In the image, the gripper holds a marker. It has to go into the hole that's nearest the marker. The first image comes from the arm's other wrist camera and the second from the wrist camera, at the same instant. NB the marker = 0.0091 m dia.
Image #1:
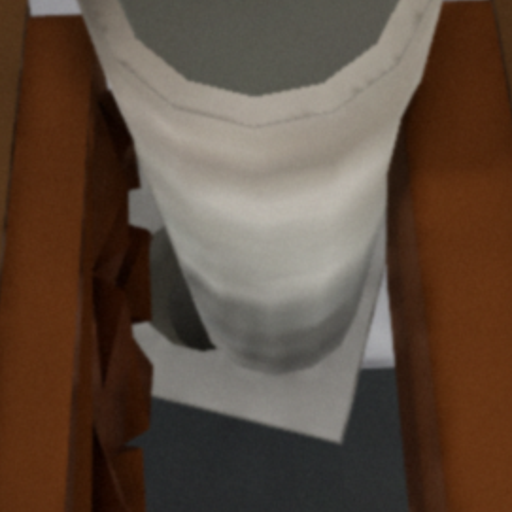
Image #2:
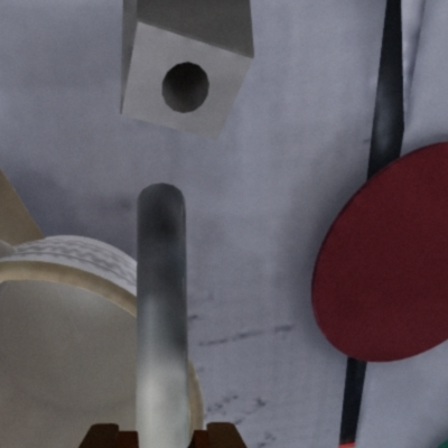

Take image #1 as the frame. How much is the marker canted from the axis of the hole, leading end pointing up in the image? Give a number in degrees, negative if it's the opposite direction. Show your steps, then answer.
Leading end at [277, 295]
50 mm back along its center line: [266, 92]
If it were straight, that would be at [269, 215]
The difference has a component of 123.3 px up in the image
At about 31.98 px/mm, that's 123.3 / 31.98 = 3.9 mm
Its rear end leans asin(3.9 / 50) = 4° that way, so its leading end points down in the image
So: -4

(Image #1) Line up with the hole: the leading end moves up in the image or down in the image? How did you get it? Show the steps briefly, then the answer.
Leading end at [277, 295], hole at [205, 280]
Gap along the axis ≈ 30.0 mm
Pushed straight in, it lands at [279, 316]
Its miss has a component of 36.1 px down in the image
Scale that way ≈ 14.13 px/mm
Offset = 36.1 / 14.13 = 2.6 mm
So: up

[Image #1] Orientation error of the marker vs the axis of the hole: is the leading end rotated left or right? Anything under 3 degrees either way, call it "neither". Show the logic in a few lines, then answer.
Leading end at [277, 295]
50 mm back along its center line: [266, 92]
If it were straight, that would be at [269, 215]
The difference has a component of 3.5 px left
At about 32.21 px/mm, that's 3.5 / 32.21 = 0.1 mm
Its rear end leans asin(0.1 / 50) = 0° that way
So: neither
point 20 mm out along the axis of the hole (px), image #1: [191, 261]
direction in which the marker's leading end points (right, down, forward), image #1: [-0.02, 0.23, 0.97]
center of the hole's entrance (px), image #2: [185, 89]
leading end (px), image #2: [161, 198]
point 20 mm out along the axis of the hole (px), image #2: [187, 167]
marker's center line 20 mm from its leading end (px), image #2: [161, 300]
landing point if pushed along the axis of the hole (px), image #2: [160, 75]
